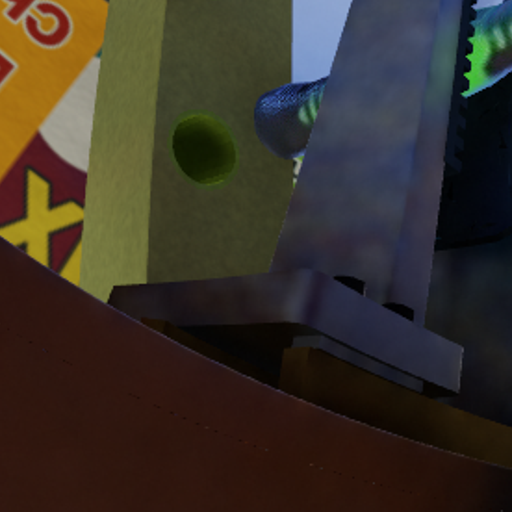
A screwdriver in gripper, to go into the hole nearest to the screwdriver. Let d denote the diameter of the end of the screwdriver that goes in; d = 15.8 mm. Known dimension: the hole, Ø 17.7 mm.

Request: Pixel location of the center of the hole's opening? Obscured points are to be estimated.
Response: [204, 149]
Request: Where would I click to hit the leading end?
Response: [271, 128]
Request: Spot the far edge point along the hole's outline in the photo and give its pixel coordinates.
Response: [232, 139]
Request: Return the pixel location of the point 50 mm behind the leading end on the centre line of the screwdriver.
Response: [459, 54]
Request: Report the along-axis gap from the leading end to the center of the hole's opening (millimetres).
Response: 23.3 mm
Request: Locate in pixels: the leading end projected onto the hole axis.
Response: [261, 129]
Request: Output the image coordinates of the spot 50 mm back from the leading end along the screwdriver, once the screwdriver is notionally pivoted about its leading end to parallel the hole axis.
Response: [441, 60]
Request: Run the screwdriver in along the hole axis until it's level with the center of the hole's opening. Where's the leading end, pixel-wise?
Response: [214, 148]
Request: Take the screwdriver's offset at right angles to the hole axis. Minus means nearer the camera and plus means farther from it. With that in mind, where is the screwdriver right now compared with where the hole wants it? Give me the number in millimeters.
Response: +2.9 mm
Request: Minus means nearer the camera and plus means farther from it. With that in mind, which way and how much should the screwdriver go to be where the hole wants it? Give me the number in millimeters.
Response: -2.9 mm
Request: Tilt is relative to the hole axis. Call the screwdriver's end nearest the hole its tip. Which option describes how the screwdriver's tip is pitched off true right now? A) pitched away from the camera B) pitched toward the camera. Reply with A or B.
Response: B
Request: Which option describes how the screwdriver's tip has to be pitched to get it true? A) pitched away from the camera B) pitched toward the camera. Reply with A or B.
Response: A
